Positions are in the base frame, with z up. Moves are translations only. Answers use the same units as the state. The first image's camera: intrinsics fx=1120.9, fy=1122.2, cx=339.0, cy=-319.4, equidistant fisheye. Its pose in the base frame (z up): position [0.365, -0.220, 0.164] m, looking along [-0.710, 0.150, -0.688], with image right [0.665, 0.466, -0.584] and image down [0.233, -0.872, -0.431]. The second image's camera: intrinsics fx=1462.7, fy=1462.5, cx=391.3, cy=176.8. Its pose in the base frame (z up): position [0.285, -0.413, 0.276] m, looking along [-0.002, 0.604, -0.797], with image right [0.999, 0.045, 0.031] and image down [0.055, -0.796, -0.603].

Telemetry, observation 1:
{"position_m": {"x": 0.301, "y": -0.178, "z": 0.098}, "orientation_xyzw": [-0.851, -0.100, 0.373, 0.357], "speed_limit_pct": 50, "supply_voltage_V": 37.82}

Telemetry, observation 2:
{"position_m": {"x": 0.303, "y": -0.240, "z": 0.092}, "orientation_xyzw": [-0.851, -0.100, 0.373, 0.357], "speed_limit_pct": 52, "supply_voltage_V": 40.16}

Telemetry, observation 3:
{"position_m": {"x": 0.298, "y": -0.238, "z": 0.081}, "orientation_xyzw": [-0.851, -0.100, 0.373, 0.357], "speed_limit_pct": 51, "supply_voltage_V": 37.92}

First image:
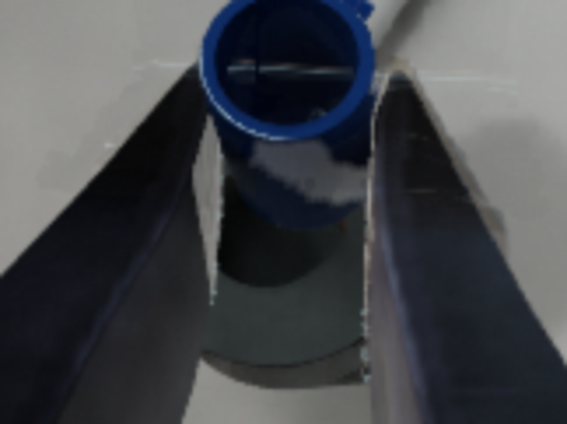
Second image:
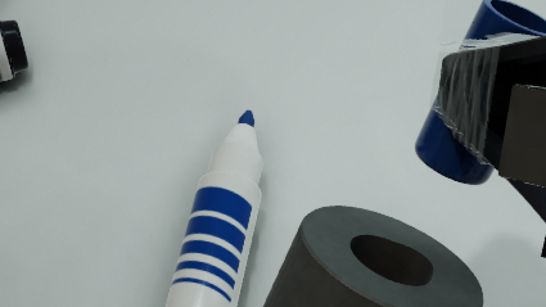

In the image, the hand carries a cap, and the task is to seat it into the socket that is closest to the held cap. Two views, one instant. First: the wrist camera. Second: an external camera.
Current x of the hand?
0.298
